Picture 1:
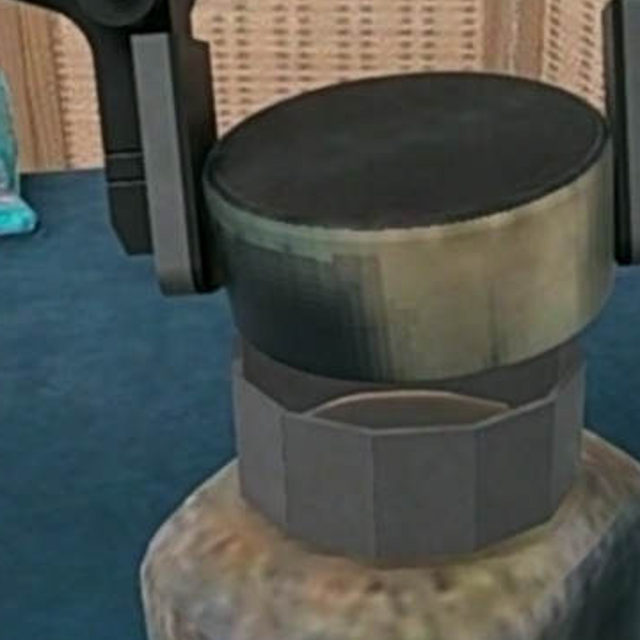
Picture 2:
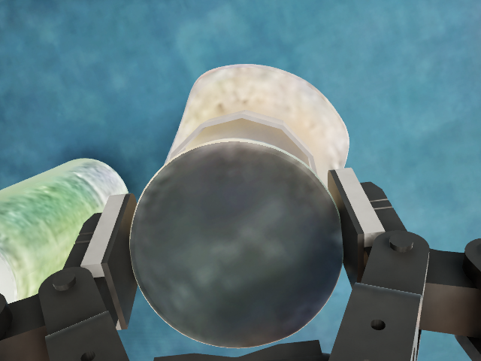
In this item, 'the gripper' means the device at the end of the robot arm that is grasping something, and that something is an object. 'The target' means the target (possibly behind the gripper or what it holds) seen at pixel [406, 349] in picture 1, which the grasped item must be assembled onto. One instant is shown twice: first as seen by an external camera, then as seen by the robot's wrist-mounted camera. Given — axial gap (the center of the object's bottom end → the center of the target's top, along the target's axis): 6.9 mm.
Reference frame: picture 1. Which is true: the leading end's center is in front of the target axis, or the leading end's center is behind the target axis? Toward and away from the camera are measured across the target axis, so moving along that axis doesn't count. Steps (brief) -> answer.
Picture 1: leading end at [421, 283], target at [406, 349]
Picture 2: leading end at [236, 229], target at [240, 194]
Let g be the gap along the axis, d the offset away from picture 1's camera, and s the offset to the right in picture 1
s ≈ 2.4 mm
In picture 1 it looks 10.4 mm out along the axis: 0.9 g + 0.43 d = 10.4
In picture 2 it looks 11.2 mm out along the axis: 0.25 g + 0.87 d + 0.43 s = 11.2
Solving: g = 6.9 mm, d = 9.7 mm
Answer: Behind
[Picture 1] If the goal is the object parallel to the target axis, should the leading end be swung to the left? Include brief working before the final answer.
Leading end at [421, 283]
20 mm back along its center line: [409, 166]
If it were straight, that would be at [420, 161]
The difference has a component of 11.4 px to the left
At about 6.6 px/mm, that's 11.4 / 6.6 = 1.7 mm
Its rear end leans asin(1.7 / 20) = 5° that way, so its leading end points to the right
Answer: Yes
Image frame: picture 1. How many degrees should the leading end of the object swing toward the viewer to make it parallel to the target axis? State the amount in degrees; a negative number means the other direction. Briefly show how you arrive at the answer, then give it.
If it were straight, the object would be seen about 67° from end-on
It's seen about 62° from end-on
Its rear end leans 67 - 62 = 5° toward the viewer, so its leading end points away from the viewer
Answer: 5
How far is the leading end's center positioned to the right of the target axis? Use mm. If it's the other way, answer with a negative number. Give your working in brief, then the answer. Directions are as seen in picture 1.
Leading end at [421, 283], target at [406, 349]
Gap along the axis ≈ 6.9 mm
Pushed straight on, it lands at [421, 322]
Its miss has a component of 15.2 px to the right
Scale that way ≈ 6.34 px/mm
Offset = 15.2 / 6.34 = 2.4 mm
Answer: 2.4
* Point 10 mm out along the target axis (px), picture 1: [406, 289]
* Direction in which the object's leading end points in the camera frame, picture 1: [0.09, 0.84, 0.53]
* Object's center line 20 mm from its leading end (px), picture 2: [236, 243]
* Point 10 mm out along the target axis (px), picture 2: [238, 202]
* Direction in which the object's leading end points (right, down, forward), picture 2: [0.00, -0.11, 0.99]
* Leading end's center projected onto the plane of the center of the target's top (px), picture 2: [238, 223]
